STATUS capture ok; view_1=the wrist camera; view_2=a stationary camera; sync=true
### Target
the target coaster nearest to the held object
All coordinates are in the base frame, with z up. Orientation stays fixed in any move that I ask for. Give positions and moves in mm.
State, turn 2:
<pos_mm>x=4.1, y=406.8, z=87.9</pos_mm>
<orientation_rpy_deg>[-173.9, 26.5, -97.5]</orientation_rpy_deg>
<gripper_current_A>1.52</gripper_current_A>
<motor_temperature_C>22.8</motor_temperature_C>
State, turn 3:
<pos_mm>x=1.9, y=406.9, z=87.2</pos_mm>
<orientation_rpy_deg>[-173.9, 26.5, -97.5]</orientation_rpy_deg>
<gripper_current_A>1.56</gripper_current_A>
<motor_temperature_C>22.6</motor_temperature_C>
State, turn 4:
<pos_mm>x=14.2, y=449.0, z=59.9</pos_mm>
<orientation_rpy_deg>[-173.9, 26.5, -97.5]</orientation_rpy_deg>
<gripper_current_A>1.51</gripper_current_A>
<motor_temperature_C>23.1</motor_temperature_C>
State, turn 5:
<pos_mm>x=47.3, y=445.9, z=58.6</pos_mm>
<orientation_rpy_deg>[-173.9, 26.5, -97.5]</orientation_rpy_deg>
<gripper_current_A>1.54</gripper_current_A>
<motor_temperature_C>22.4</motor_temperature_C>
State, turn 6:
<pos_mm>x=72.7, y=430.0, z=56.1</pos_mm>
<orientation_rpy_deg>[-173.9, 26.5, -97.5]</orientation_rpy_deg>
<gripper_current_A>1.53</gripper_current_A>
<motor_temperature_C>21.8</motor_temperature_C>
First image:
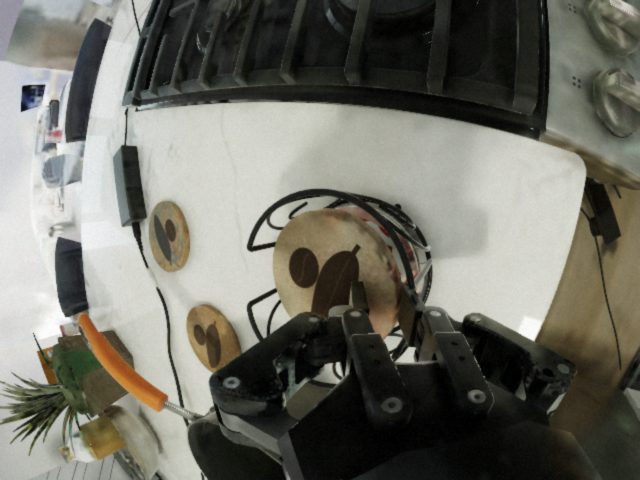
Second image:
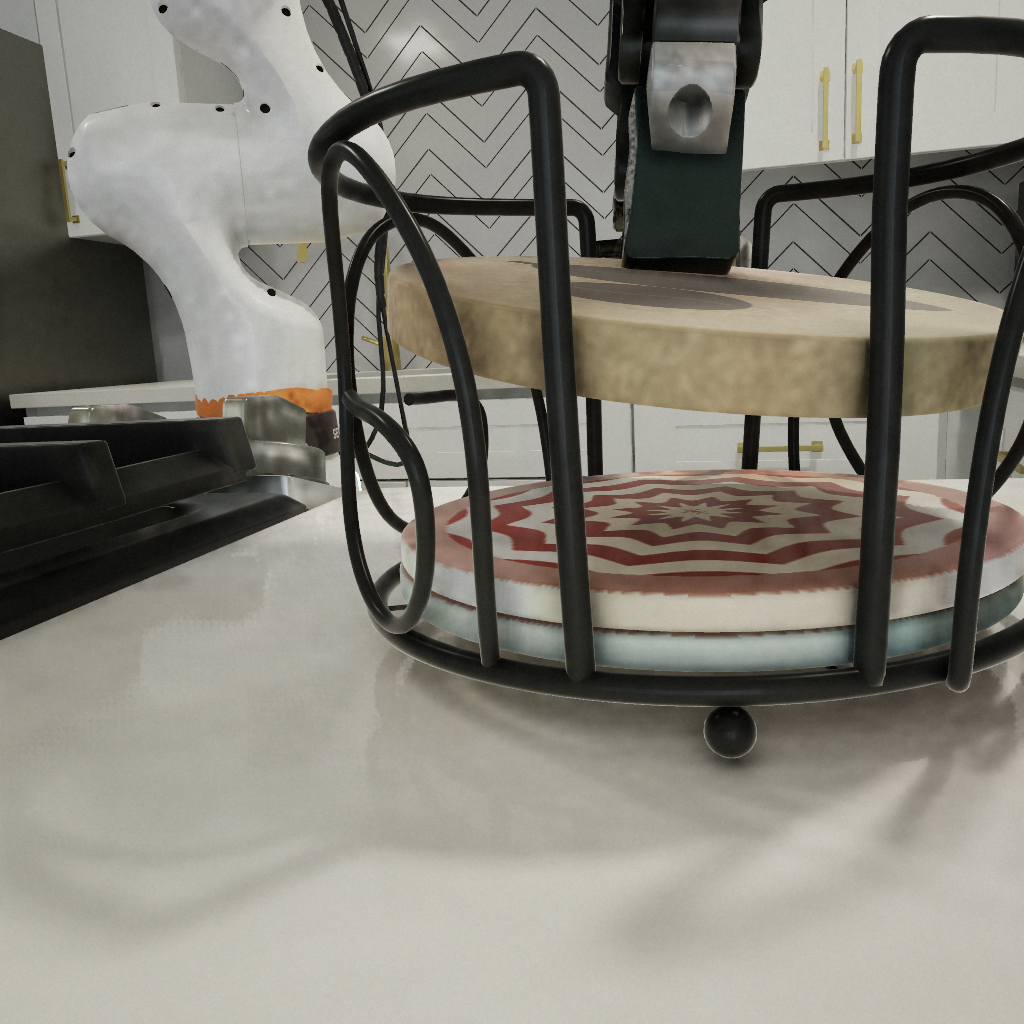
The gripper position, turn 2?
x=4.1, y=406.8, z=87.9
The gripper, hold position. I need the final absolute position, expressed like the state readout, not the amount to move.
x=72.7, y=430.0, z=56.1
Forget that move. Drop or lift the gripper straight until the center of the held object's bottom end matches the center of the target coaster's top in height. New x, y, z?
x=72.7, y=430.0, z=27.4
